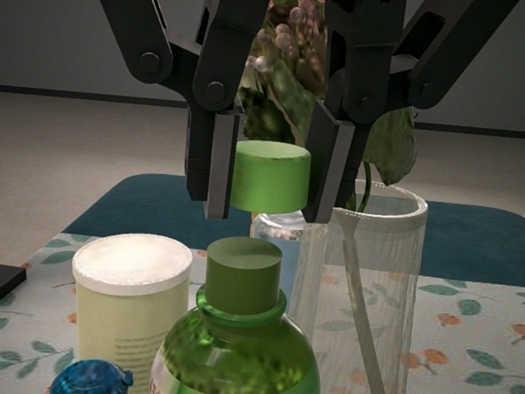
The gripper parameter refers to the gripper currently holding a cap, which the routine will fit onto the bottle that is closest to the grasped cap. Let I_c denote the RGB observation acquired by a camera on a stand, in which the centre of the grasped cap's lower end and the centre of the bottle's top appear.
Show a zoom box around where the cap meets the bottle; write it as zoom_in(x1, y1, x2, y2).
zoom_in(180, 120, 370, 310)
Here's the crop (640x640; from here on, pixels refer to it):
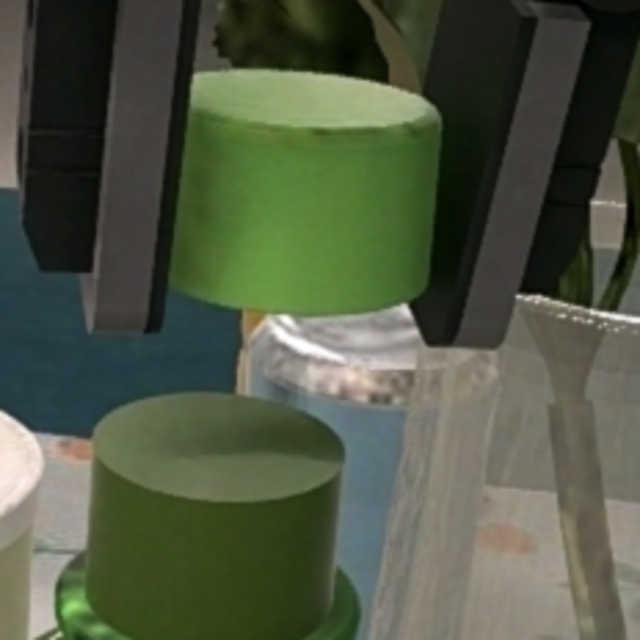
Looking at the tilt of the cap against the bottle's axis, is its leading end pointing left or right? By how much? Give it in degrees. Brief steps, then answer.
Leading end at [285, 269]
10 mm back along its center line: [293, 174]
If it were straight, that would be at [293, 175]
The difference has a component of 0.2 px left
At about 9.94 px/mm, that's 0.2 / 9.94 = 0.0 mm
Its back end leans asin(0.0 / 10) = 0° that way
Answer: 0 degrees
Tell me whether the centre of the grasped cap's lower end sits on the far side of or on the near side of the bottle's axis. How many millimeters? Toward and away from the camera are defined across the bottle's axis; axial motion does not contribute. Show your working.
Leading end at [285, 269], bottle at [219, 442]
Gap along the axis ≈ 17.4 mm
Pushed straight on, it lands at [272, 424]
Its miss has a component of 22.8 px to the far side
Scale that way ≈ 4.01 px/mm
Offset = 22.8 / 4.01 = 5.7 mm
Answer: 5.7 mm to the far side
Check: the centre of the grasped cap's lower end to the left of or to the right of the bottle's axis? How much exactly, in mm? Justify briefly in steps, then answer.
Leading end at [285, 269], bottle at [219, 442]
Gap along the axis ≈ 17.4 mm
Pushed straight on, it lands at [272, 424]
Its miss has a component of 51.7 px right
Scale that way ≈ 9.61 px/mm
Offset = 51.7 / 9.61 = 5.4 mm
Answer: 5.4 mm right
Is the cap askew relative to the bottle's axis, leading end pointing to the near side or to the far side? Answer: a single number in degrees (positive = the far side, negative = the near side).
-1
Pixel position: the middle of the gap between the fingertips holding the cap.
[289, 242]
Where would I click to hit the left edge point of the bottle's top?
[91, 433]
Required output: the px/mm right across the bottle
9.8
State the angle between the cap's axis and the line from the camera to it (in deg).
72
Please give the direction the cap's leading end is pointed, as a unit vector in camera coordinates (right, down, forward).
[-0.07, 0.95, 0.30]
